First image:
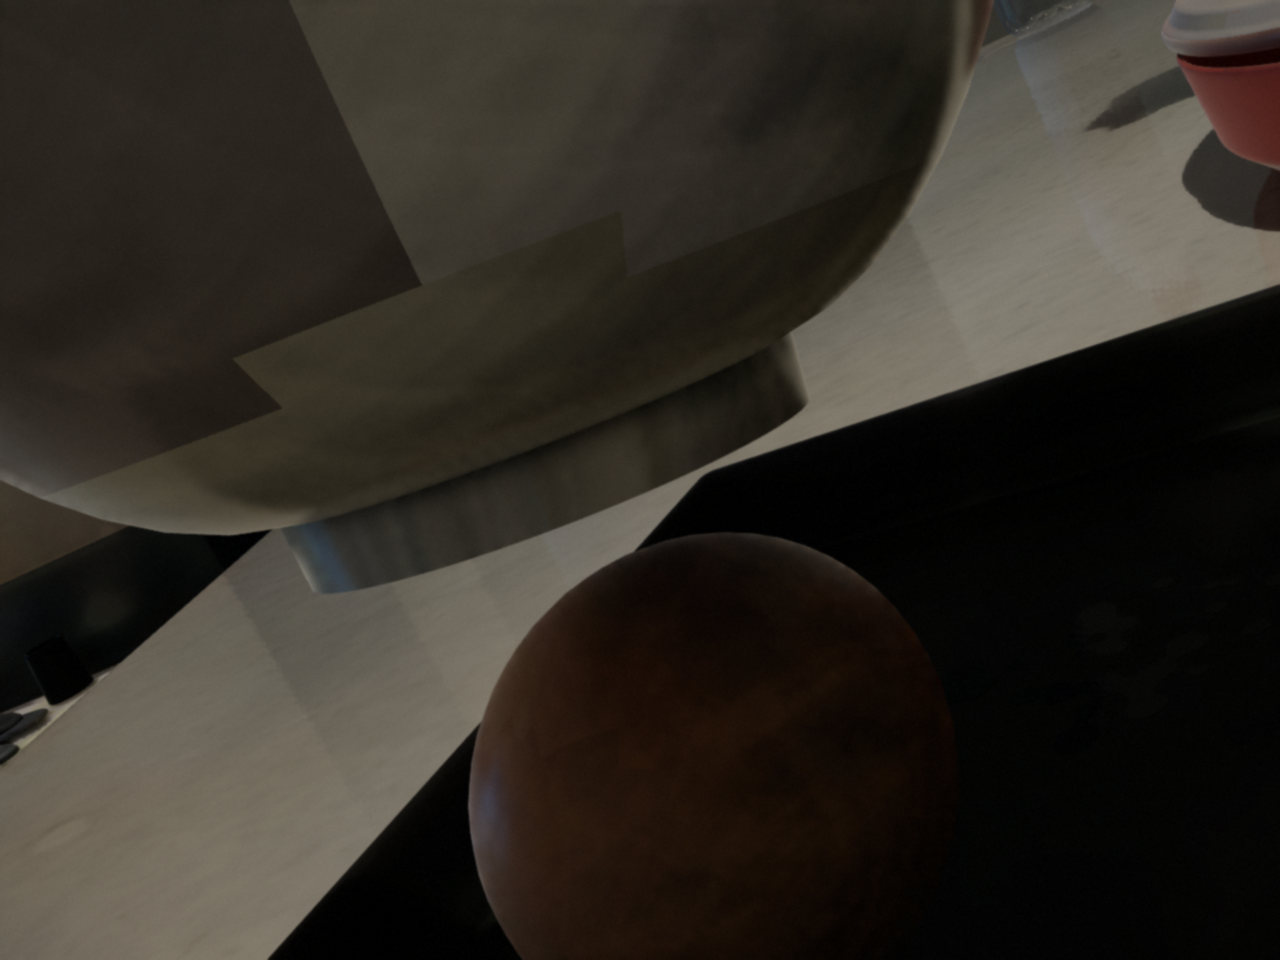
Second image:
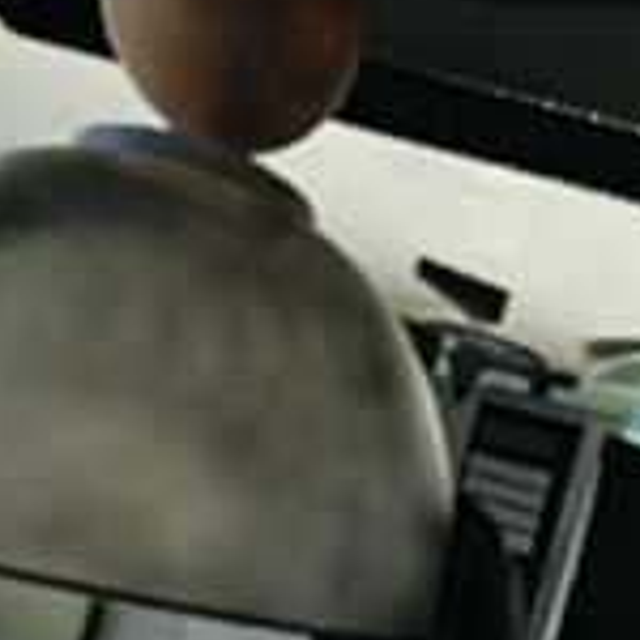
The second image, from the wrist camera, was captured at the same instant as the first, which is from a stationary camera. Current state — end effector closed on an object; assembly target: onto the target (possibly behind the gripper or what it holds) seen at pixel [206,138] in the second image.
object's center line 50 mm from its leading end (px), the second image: (117, 469)
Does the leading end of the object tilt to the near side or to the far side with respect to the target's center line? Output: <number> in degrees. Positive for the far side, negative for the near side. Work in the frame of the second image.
8
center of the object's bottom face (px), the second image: (194, 193)
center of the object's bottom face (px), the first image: (560, 487)
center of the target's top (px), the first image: (608, 585)
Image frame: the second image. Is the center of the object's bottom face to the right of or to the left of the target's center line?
right
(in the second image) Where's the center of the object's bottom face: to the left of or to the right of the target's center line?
right
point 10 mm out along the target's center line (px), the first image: (556, 486)
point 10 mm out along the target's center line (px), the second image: (190, 192)
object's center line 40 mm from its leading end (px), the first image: (386, 37)
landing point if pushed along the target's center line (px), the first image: (612, 585)
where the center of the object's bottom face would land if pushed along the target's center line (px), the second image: (209, 139)
